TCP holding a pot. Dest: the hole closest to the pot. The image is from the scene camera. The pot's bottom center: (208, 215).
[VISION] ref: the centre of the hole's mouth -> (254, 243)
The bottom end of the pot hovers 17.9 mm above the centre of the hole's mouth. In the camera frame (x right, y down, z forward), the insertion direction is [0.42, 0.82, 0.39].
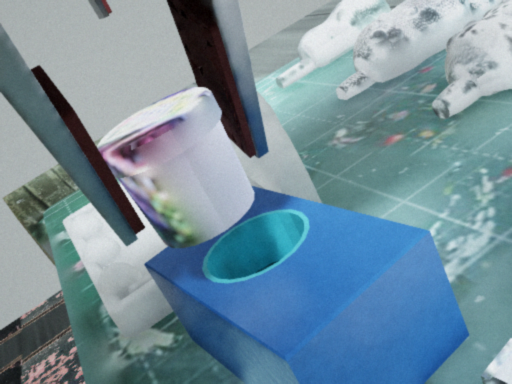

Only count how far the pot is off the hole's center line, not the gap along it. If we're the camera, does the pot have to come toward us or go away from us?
away from us
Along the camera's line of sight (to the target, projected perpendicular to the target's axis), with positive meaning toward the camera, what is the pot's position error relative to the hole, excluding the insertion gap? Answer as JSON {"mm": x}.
{"mm": 6.4}
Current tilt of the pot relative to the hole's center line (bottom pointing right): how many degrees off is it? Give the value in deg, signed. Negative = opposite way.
1
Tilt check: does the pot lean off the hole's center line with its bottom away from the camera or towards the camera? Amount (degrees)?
0 deg
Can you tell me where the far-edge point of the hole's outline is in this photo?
(243, 224)
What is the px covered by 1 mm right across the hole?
3.4
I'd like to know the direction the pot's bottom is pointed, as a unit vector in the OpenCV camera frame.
[0.43, 0.81, 0.40]
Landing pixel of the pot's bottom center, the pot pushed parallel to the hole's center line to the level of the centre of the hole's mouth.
(236, 265)
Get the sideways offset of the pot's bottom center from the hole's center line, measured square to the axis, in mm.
10.0
